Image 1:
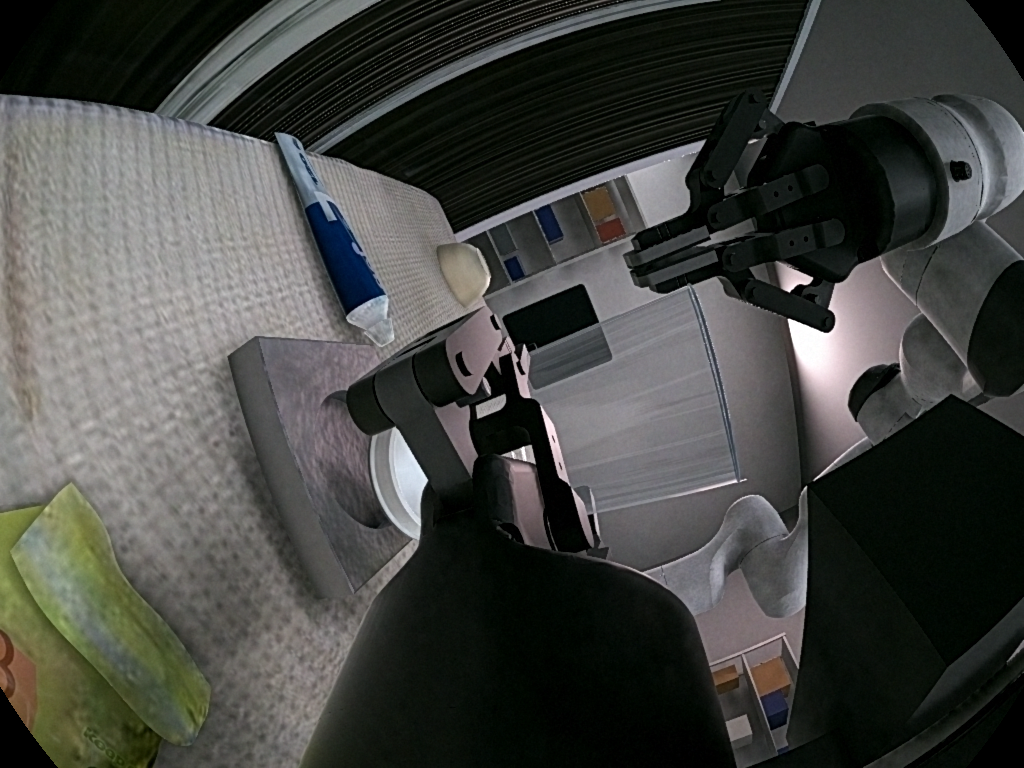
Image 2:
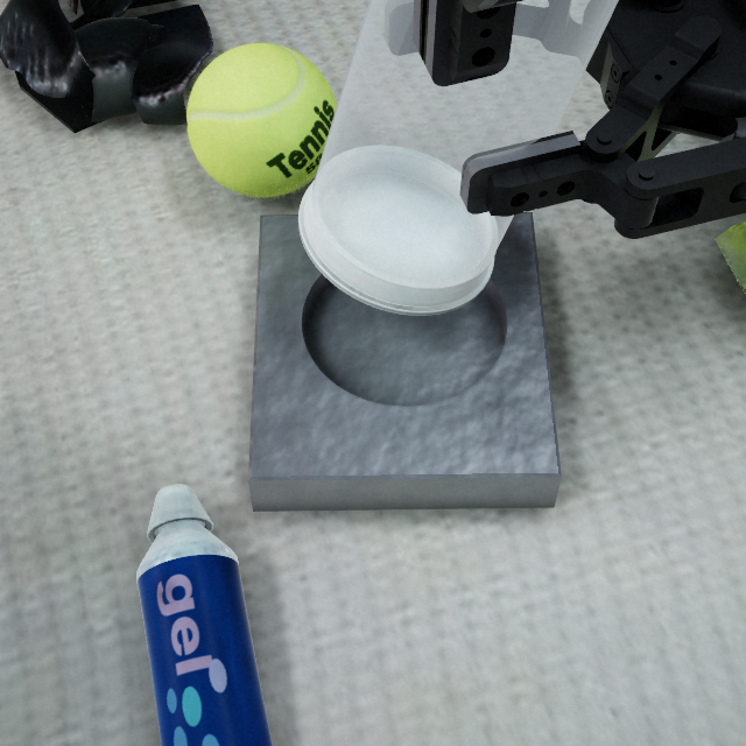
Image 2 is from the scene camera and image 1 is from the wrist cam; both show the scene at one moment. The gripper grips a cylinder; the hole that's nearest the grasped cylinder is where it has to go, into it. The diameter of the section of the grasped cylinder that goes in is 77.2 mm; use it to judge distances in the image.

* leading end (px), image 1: [422, 469]
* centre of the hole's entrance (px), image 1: [365, 458]
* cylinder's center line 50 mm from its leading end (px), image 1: [500, 452]
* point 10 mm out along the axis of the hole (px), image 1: [379, 452]
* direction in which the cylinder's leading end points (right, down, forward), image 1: [-0.85, 0.28, 0.45]
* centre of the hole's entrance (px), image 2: [404, 319]
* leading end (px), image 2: [396, 237]
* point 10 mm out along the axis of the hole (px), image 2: [404, 304]
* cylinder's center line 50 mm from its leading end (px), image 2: [436, 141]
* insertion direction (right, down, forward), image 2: [0.00, 0.56, 0.83]
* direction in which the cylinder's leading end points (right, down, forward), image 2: [-0.26, 0.60, 0.76]
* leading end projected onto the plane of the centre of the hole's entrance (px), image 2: [395, 286]
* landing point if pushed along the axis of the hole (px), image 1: [379, 484]
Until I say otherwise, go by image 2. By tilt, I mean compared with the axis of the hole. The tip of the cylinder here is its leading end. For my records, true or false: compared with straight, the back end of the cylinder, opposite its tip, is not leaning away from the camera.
False
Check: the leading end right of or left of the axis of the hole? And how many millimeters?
left, 4 mm
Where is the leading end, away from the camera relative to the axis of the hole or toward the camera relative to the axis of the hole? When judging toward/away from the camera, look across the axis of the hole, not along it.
away
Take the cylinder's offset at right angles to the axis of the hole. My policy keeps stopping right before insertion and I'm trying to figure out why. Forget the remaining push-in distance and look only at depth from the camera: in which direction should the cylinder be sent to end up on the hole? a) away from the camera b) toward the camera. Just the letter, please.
b
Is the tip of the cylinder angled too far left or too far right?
Too far left
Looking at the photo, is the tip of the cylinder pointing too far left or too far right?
It's pointing too far left.
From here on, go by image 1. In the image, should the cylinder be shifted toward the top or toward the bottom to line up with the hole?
Toward the top
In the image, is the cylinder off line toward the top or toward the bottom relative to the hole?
Toward the bottom
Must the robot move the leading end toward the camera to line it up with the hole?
yes
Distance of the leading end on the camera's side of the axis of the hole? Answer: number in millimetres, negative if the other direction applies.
-4
